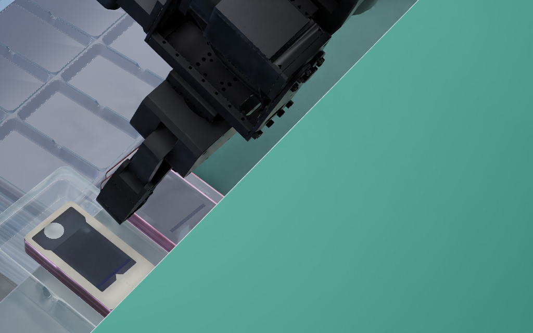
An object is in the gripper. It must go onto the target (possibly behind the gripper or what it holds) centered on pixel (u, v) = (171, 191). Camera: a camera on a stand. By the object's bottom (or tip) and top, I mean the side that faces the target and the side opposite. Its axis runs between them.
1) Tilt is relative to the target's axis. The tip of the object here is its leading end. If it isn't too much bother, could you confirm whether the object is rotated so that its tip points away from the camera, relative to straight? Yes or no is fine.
No
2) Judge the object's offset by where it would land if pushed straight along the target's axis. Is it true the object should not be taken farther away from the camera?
No
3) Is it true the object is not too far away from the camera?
Yes
